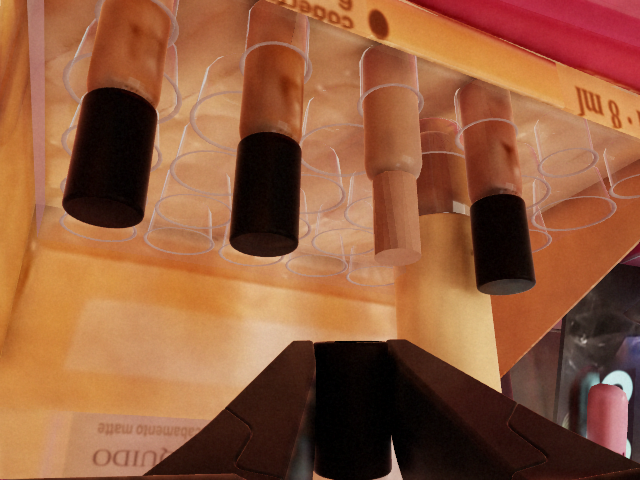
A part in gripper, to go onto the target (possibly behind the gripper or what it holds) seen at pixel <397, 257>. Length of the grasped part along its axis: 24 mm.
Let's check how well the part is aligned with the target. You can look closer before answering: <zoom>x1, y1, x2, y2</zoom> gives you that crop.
<zoom>120, 100, 500, 480</zoom>
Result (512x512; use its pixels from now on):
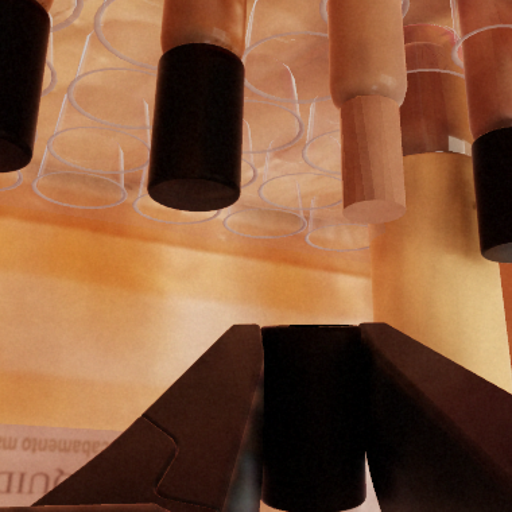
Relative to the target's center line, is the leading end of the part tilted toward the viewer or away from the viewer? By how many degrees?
toward, 14.6 degrees
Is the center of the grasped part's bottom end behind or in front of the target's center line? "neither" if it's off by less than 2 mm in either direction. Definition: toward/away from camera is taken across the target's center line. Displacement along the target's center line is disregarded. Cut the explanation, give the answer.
in front
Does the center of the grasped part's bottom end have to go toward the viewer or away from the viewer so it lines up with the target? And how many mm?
away, 15.1 mm
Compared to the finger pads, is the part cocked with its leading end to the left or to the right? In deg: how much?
0.0 degrees
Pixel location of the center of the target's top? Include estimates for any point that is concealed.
[373, 212]
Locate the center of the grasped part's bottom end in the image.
[310, 325]
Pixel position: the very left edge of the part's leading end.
[259, 326]
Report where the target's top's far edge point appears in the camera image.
[373, 223]
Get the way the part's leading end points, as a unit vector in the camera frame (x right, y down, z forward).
[-0.01, -0.99, 0.16]
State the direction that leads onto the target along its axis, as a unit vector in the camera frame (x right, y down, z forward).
[0.01, -0.92, 0.40]
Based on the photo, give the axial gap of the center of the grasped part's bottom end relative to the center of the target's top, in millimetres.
23.3 mm
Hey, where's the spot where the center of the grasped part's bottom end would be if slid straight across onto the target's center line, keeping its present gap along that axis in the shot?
[380, 346]
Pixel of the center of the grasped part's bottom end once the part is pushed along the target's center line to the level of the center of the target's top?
[308, 178]
